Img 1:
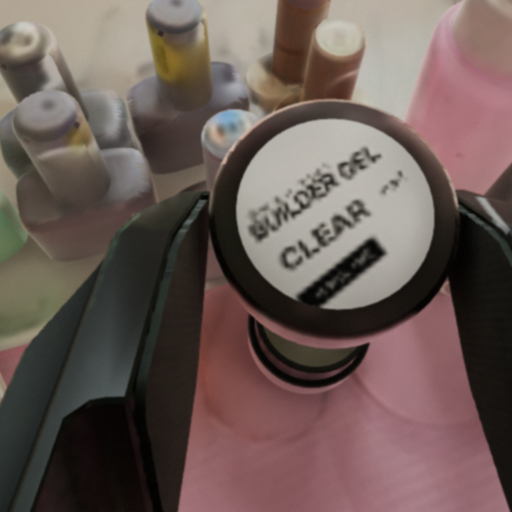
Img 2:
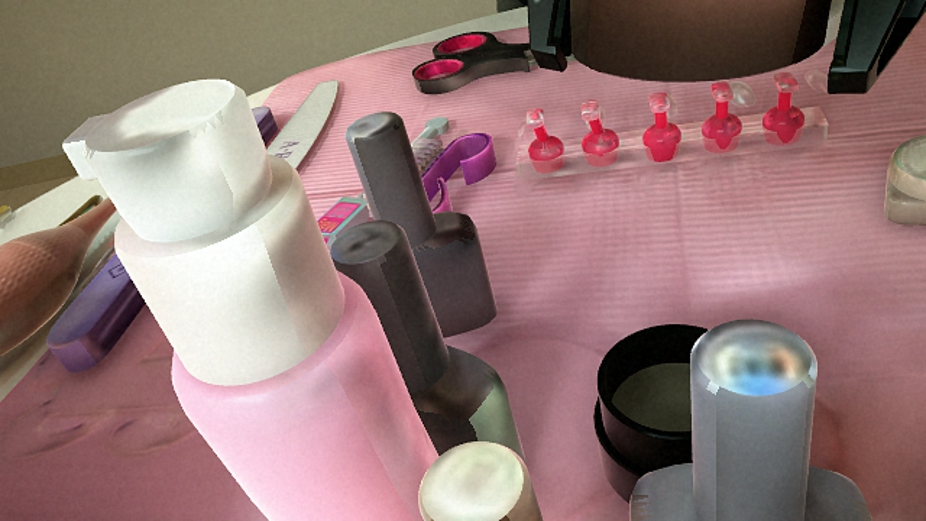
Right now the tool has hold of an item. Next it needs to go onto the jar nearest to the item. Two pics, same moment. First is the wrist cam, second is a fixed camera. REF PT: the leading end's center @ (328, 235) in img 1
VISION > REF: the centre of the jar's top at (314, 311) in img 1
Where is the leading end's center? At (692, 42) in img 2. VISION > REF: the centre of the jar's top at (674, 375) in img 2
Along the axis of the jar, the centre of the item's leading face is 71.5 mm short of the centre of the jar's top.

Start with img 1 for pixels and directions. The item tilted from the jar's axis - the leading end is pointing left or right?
Right

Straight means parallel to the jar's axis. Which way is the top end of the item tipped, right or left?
It's tipped left.

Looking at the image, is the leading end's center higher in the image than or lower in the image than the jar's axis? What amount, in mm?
Lower, 4.5 mm

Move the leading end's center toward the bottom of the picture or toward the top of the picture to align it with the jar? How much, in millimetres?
Up, 4.5 mm

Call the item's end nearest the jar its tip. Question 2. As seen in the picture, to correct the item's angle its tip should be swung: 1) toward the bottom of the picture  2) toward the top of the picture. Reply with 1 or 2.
1

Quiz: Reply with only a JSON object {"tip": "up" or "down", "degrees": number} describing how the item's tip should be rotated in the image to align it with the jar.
{"tip": "down", "degrees": 6.6}

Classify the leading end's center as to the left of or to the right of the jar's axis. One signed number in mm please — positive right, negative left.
-5.5

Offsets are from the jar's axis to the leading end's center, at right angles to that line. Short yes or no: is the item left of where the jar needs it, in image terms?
Yes
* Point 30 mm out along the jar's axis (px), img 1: (328, 280)
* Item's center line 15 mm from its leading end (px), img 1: (336, 210)
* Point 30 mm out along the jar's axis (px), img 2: (664, 265)
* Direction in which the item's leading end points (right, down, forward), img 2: [0.12, 0.84, 0.53]
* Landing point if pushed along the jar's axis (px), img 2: (706, 367)
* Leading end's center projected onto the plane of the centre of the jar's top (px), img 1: (294, 327)
